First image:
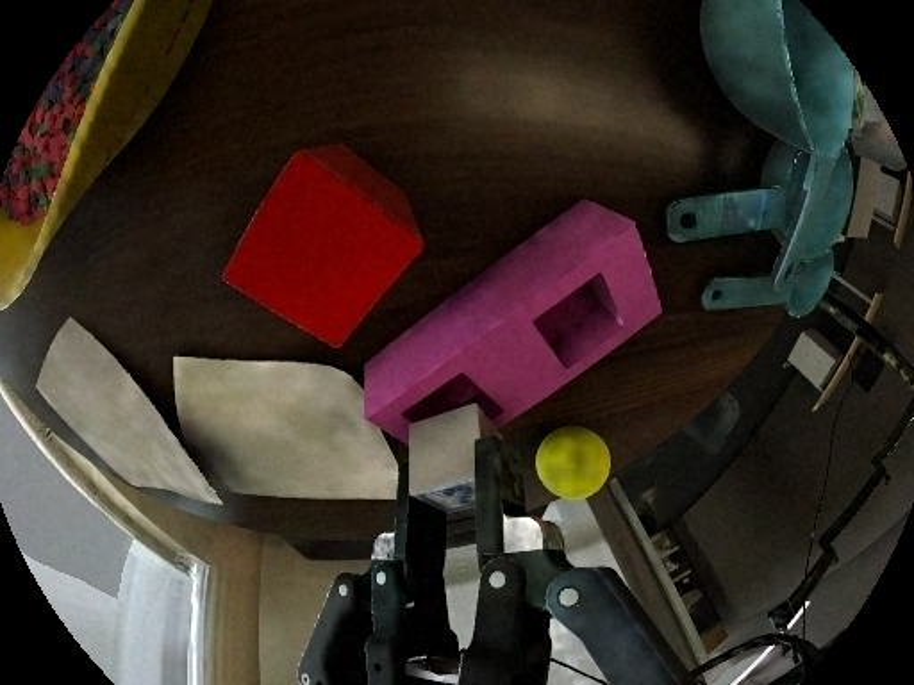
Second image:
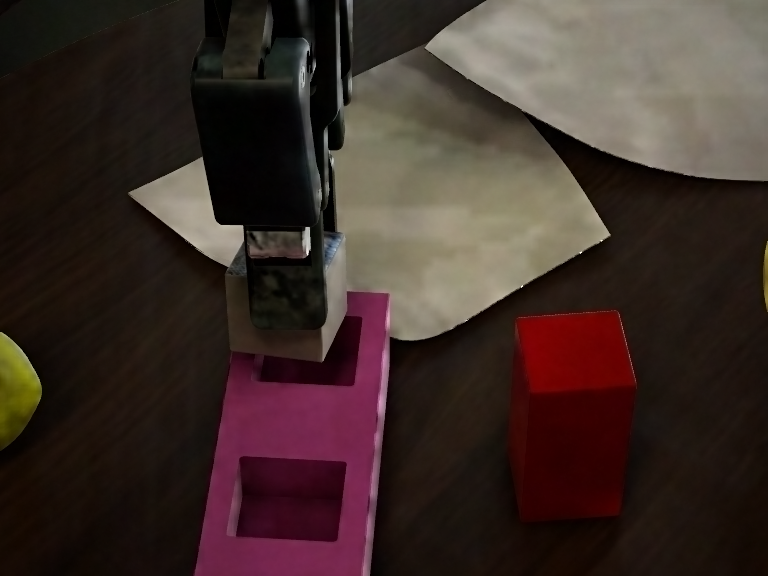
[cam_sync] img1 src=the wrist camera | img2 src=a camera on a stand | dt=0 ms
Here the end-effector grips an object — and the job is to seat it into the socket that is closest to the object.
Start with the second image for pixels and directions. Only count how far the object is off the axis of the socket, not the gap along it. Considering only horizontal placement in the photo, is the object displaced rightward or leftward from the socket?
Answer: It's displaced leftward.

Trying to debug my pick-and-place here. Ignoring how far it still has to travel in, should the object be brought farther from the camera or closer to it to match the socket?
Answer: Closer

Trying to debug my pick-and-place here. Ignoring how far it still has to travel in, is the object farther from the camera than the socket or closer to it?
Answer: Farther

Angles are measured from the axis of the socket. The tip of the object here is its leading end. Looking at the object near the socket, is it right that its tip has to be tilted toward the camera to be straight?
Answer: No

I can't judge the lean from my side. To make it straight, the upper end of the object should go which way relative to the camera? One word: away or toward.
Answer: toward

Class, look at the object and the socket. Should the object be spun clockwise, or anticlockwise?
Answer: anticlockwise

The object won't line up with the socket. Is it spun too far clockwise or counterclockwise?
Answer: It's spun 10° too far clockwise.
